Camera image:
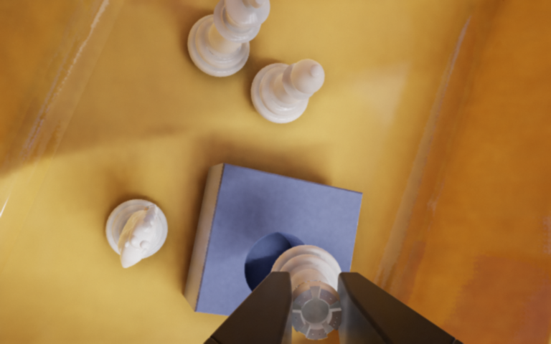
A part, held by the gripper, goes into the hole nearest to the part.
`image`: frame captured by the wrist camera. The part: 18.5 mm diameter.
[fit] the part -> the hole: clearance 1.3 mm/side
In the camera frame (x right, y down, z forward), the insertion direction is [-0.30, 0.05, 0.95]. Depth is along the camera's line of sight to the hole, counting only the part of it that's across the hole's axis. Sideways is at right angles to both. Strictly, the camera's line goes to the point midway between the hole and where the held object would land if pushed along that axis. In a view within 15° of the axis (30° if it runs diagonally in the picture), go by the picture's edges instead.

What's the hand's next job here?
Swing the part's tail end 11° up in the image and 13° farther from the camera, pivoting on its leading end. Then guide it straight in.
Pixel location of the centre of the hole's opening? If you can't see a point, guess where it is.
(278, 267)
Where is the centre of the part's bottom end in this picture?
(305, 279)
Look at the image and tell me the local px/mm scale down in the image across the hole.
3.4
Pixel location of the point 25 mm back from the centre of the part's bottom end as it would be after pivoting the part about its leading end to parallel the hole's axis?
(348, 298)
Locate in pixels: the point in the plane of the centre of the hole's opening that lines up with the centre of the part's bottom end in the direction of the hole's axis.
(279, 268)
